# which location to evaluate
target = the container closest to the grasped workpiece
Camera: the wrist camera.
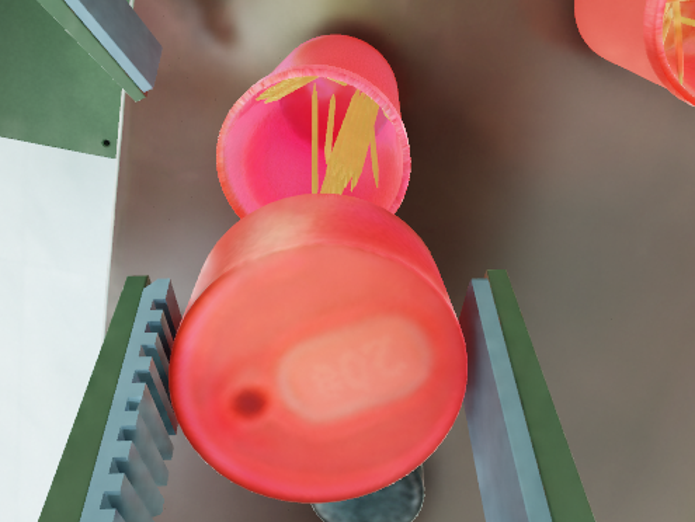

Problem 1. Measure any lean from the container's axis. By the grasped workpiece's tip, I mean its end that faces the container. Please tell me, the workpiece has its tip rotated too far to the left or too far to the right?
Too far to the left.

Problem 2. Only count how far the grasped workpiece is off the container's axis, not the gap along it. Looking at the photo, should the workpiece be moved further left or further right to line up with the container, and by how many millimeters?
Further left, 9 mm

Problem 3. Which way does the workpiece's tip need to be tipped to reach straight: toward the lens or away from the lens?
Toward the lens, by 5°.

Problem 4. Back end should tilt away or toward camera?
away

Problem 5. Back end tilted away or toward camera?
toward

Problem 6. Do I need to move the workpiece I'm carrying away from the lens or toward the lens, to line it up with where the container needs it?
I need to move it toward the lens.

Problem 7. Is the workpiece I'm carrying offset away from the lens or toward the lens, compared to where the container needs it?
It's offset away from the lens.

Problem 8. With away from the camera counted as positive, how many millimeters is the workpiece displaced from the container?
20 mm
